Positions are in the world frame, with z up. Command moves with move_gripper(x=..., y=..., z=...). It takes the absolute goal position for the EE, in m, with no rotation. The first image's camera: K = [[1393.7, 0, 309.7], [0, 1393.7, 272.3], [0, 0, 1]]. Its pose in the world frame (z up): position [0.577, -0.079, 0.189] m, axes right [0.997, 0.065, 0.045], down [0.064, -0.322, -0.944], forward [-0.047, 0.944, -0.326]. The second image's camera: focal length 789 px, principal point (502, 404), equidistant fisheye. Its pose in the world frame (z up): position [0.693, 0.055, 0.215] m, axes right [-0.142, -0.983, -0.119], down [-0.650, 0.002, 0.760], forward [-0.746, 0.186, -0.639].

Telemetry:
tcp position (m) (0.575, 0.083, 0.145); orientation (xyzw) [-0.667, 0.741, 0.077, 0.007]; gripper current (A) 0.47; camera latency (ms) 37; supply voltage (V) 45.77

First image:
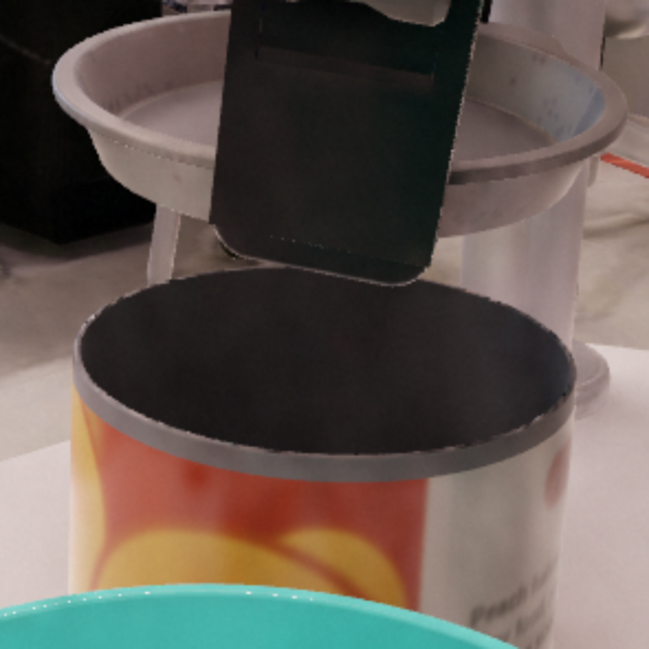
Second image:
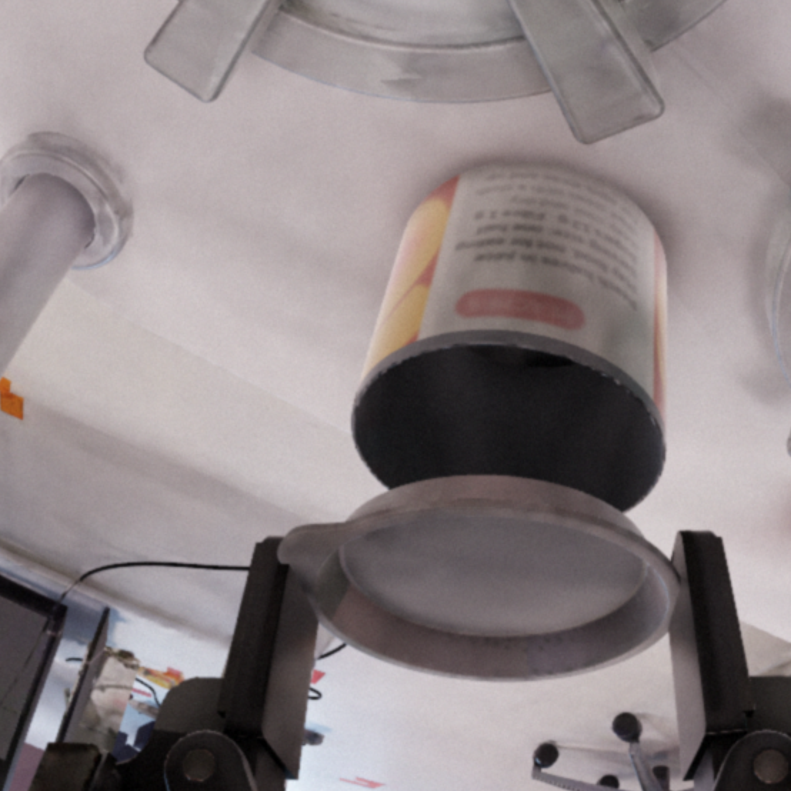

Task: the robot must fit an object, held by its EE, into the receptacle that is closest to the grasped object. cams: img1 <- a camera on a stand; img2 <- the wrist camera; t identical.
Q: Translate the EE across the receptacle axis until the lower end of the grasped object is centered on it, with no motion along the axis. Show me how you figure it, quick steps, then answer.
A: Now at (0.575, 0.083, 0.145)
Move by (0.000, 0.001, 0.000)
x: 0.575 + 0.000 = 0.575
y: 0.083 + 0.001 = 0.084
z: 0.145 + 0.000 = 0.145
=> move_gripper(x=0.575, y=0.084, z=0.145)

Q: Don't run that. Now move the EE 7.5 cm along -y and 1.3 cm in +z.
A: move_gripper(x=0.575, y=0.008, z=0.158)
